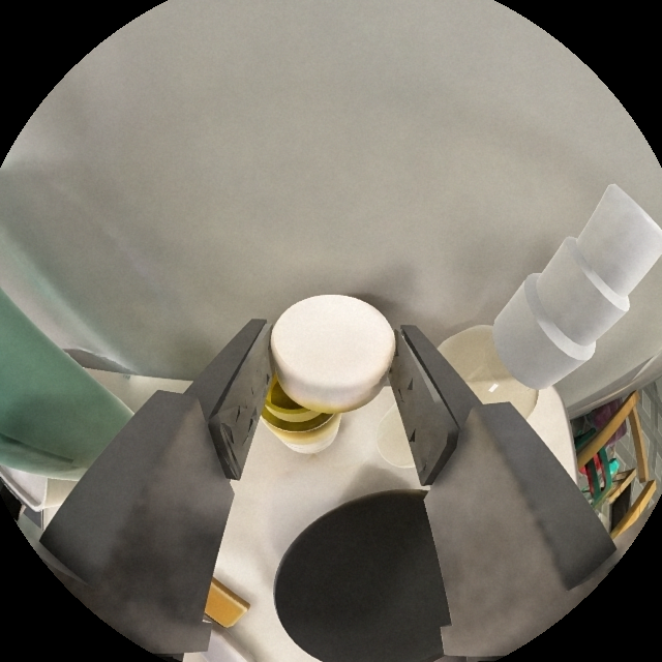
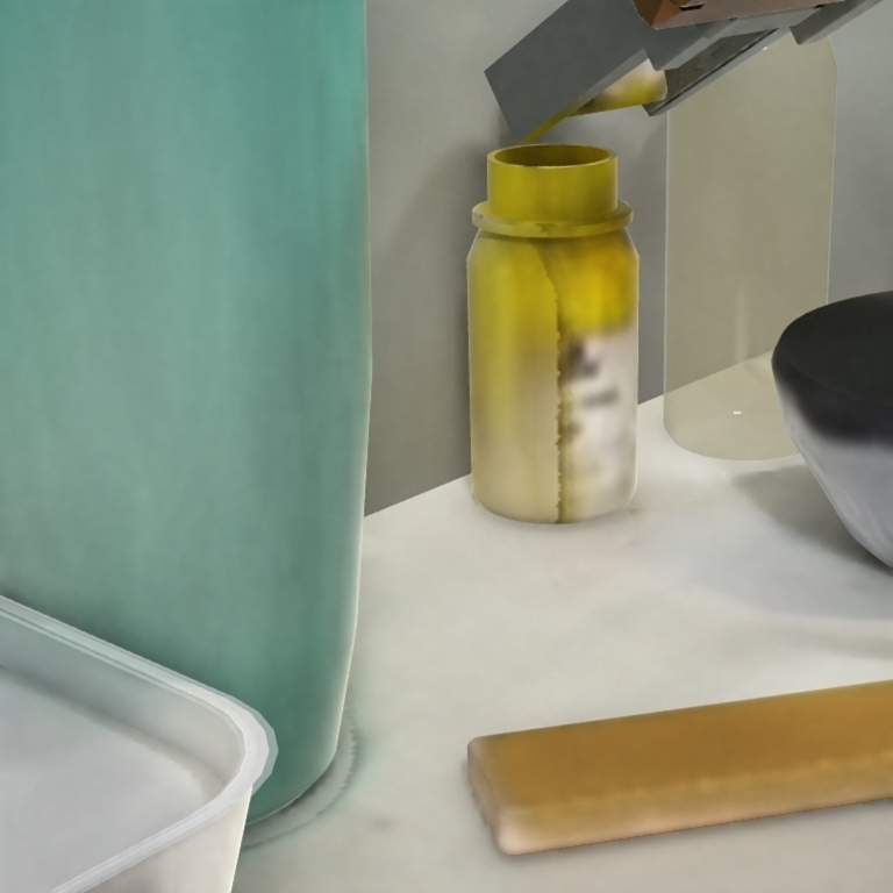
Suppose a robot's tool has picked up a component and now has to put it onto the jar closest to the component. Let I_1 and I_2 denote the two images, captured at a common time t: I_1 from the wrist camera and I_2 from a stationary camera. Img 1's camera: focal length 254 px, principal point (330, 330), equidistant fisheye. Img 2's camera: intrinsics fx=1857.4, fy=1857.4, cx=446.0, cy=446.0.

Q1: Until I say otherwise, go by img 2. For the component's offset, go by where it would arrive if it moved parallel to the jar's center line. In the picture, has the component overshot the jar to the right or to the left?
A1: It has overshot to the right.

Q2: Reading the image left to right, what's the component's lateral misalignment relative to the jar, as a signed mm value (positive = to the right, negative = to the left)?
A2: +8 mm

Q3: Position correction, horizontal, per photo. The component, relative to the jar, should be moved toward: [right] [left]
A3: Left

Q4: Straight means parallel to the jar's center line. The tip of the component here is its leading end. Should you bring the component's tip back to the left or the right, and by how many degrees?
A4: The left, 8°

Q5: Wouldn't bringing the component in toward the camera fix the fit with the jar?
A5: Yes

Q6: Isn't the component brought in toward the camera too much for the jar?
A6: No

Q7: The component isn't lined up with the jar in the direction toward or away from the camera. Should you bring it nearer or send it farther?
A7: Nearer

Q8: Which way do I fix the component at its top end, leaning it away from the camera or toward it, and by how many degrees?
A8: Toward the camera, 8°

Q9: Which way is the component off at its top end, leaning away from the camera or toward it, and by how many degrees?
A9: Away from the camera, 8°

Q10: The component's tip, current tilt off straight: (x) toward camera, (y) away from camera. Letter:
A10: x
